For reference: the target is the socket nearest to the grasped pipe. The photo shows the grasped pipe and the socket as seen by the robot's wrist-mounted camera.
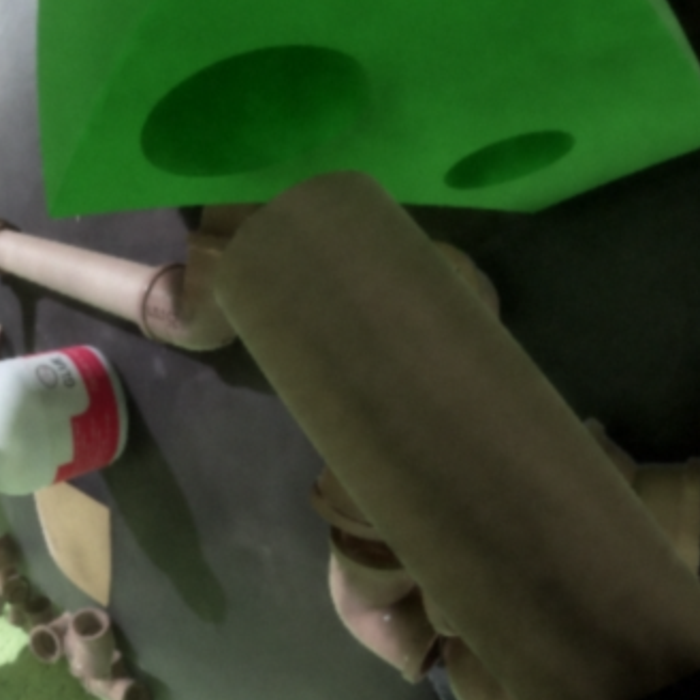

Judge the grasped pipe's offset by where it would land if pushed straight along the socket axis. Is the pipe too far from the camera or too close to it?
Too far from the camera, by 8.0 mm.
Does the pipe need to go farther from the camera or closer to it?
Closer to the camera, by 8.0 mm.
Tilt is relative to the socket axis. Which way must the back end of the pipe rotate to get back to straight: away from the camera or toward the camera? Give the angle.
Away from the camera, 16°
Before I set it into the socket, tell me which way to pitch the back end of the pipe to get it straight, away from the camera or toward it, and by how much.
Away from the camera by 16°
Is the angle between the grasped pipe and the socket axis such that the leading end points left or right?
Left
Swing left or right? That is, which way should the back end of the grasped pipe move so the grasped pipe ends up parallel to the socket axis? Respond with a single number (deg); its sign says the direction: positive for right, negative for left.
-17
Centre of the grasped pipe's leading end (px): [301, 246]
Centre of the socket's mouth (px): [257, 119]
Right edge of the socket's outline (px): [372, 90]
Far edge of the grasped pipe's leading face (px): [319, 285]
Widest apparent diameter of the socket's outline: 240 px
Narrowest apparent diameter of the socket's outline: 115 px
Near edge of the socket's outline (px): [240, 53]
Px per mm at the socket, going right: 8.1
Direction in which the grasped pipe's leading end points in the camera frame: [-0.61, -0.78, 0.11]
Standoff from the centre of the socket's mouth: 15.7 mm
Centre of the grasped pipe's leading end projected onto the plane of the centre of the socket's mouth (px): [272, 144]
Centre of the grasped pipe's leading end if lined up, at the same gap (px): [288, 231]
